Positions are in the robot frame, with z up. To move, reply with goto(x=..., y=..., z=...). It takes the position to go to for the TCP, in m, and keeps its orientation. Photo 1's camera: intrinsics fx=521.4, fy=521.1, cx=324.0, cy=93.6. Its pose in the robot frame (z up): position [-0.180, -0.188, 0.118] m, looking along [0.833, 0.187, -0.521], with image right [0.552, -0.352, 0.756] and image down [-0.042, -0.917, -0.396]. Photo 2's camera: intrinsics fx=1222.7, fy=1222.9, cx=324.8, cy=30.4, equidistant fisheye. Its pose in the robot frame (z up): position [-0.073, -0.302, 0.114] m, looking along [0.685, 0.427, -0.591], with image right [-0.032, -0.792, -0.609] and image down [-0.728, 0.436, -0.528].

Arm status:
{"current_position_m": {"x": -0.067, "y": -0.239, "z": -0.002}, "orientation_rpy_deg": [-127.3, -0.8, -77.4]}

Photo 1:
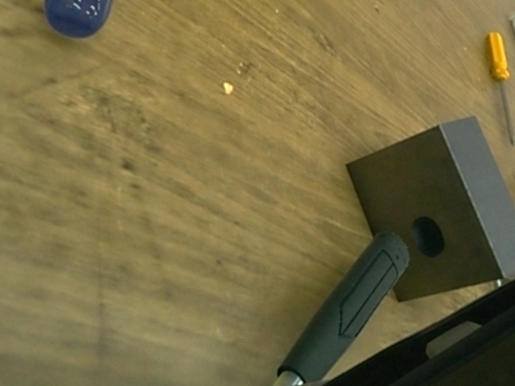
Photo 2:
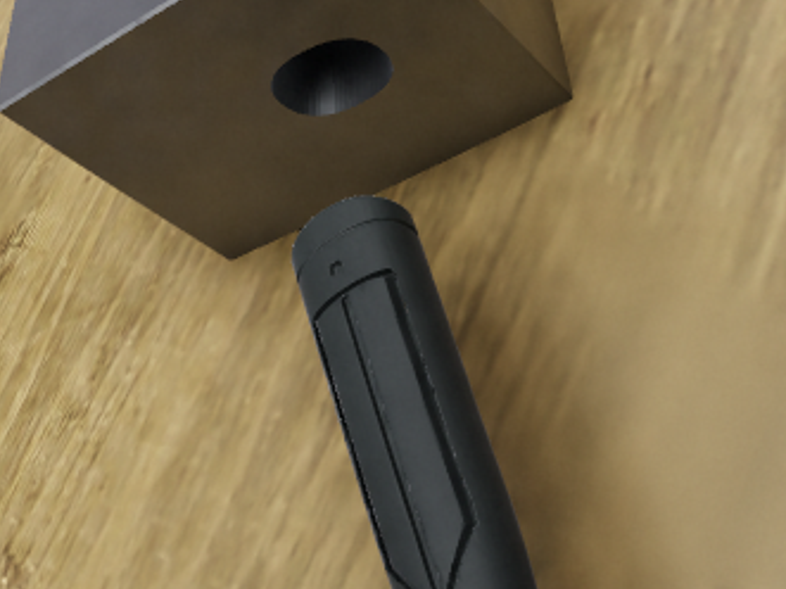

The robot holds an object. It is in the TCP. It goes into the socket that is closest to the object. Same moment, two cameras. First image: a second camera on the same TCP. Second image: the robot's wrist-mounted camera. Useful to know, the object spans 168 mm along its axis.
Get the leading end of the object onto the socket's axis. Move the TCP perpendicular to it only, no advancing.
goto(x=-0.067, y=-0.242, z=0.004)
